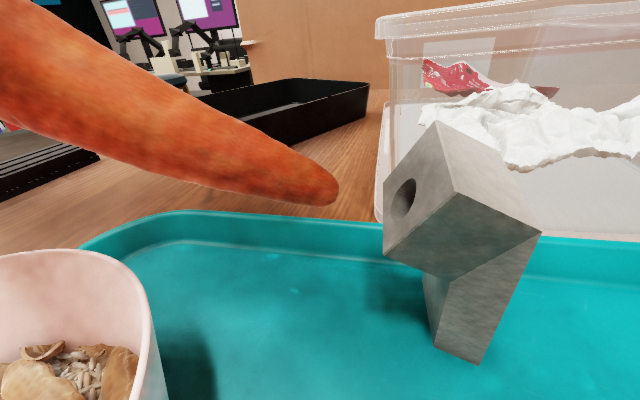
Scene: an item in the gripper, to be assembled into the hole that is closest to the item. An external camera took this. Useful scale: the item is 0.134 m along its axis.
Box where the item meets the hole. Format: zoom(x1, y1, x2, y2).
zoom(150, 40, 490, 380)
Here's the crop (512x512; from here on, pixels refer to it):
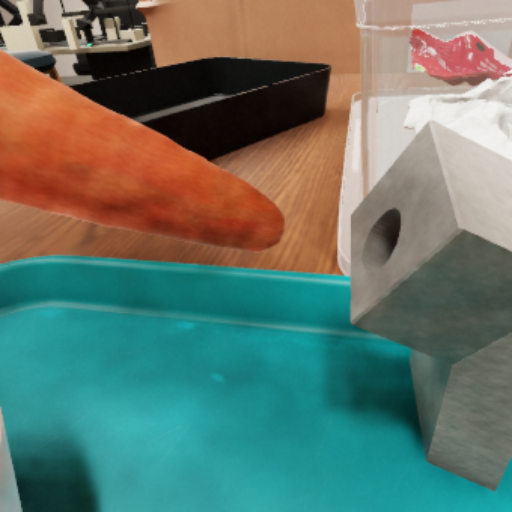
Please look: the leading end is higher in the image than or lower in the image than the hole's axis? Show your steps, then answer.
Leading end at (283, 235), hole at (381, 240)
Gap along the axis ≈ 18.9 mm
Pushed straight in, it lands at (370, 273)
Its miss has a component of 34.0 px down in the image
Scale that way ≈ 5.13 px/mm
Offset = 34.0 / 5.13 = 6.6 mm
So: Lower
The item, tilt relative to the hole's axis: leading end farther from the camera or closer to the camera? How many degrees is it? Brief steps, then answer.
Leading end at (283, 235)
50 mm back along its center line: (3, 115)
If it were straight, that would be at (14, 120)
The difference has a component of 12.4 px closer to the camera
At about 3.28 px/mm, that's 12.4 / 3.28 = 3.8 mm
Its rear end leans asin(3.8 / 50) = 4° that way, so its leading end points farther from the camera
So: 4° farther
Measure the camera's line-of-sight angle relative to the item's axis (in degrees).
73
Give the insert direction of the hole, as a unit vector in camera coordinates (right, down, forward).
[0.91, 0.38, 0.15]
